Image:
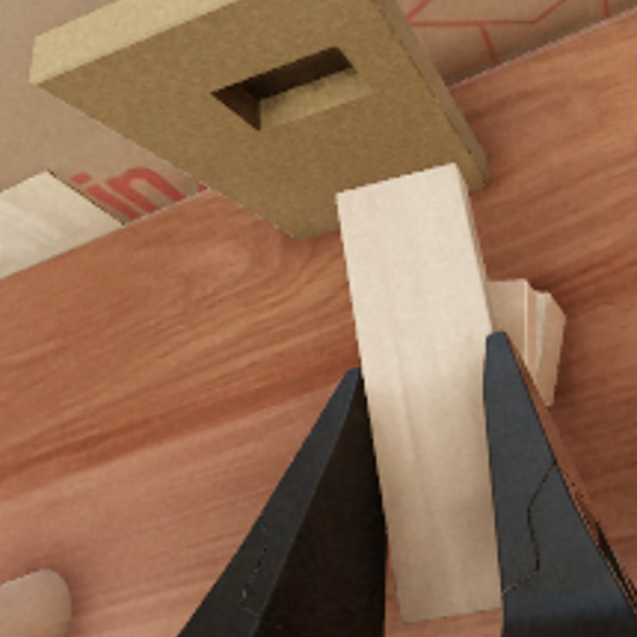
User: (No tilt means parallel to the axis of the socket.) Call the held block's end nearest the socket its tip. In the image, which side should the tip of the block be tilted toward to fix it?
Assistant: Right
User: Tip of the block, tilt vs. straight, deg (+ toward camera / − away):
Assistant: 5°
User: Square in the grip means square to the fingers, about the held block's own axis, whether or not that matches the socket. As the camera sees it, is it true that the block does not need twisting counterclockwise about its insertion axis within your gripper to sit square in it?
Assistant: No
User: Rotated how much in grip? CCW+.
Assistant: -12°
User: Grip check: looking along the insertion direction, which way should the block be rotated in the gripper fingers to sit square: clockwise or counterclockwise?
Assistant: Counterclockwise
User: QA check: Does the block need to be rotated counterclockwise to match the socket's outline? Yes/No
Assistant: Yes
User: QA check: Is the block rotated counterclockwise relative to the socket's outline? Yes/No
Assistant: No
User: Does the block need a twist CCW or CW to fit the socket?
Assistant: It needs a 7° twist CCW.
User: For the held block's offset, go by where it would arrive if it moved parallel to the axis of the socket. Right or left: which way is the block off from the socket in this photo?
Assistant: It's off to the right.
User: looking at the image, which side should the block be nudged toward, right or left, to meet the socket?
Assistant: left
